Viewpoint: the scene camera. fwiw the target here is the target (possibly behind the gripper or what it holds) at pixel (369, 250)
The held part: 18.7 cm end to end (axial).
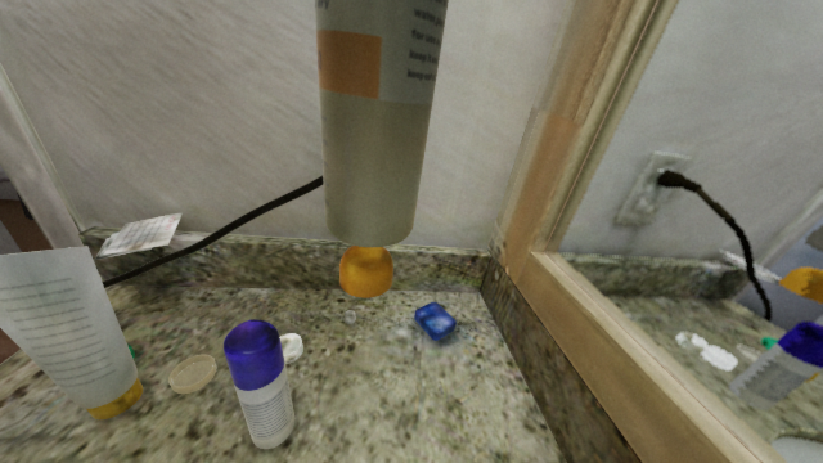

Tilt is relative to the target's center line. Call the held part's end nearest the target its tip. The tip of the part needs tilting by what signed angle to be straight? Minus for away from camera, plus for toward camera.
+3°
